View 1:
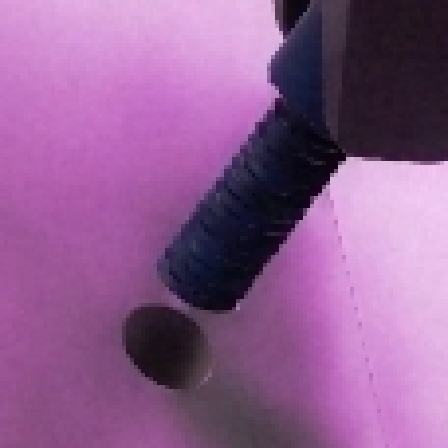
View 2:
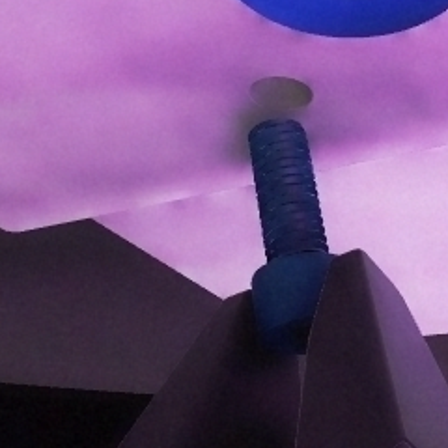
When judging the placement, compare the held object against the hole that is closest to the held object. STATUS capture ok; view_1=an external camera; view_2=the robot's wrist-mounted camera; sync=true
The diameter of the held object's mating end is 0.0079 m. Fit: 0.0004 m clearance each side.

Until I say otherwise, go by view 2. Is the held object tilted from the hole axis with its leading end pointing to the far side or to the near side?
Far side
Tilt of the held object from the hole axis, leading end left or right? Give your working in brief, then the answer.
Leading end at (276, 133)
20 mm back along its center line: (300, 273)
If it were straight, that would be at (263, 276)
The difference has a component of 36.3 px right
At about 8.2 px/mm, that's 36.3 / 8.2 = 4.4 mm
Its tail end leans asin(4.4 / 20) = 13° that way, so its leading end points left
Answer: Left
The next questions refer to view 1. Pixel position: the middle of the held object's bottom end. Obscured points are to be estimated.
(196, 283)
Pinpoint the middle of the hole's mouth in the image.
(169, 346)
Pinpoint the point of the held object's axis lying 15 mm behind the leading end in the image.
(294, 150)
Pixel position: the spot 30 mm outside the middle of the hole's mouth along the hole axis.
(358, 121)
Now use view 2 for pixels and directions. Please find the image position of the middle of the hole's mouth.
(280, 94)
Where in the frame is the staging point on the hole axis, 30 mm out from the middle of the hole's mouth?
(262, 303)
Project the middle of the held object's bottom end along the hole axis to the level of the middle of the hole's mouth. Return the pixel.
(280, 88)
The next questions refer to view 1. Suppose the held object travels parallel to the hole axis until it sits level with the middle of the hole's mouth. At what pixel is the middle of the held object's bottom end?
(154, 334)
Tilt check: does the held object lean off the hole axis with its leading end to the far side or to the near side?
Near side
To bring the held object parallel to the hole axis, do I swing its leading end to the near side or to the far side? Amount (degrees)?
Far side, 13°
